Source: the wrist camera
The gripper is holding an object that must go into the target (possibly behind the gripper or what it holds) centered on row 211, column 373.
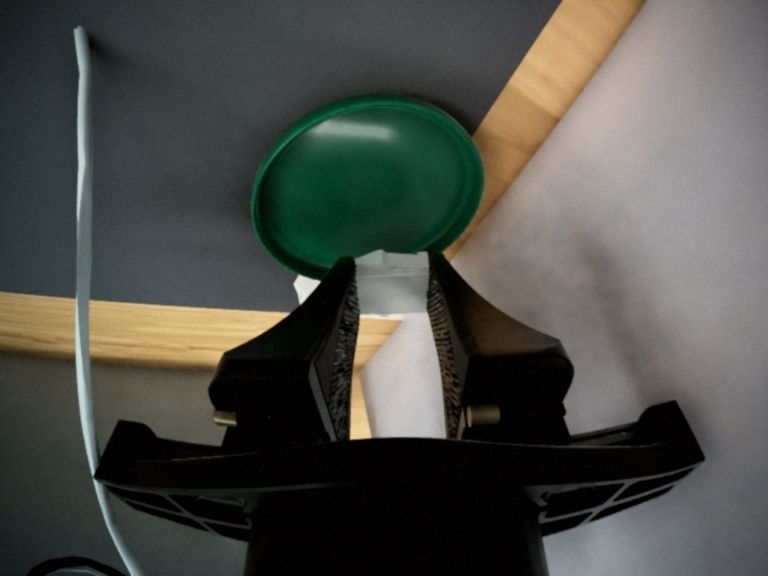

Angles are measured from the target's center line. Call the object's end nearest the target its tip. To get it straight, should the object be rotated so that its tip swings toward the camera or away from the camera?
Toward the camera
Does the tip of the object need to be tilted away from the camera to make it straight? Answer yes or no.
no
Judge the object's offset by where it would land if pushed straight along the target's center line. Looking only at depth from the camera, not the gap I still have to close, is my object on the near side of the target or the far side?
It's on the far side.
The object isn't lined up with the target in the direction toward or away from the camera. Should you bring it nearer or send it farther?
Nearer
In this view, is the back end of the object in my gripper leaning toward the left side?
Yes
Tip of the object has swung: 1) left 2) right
2
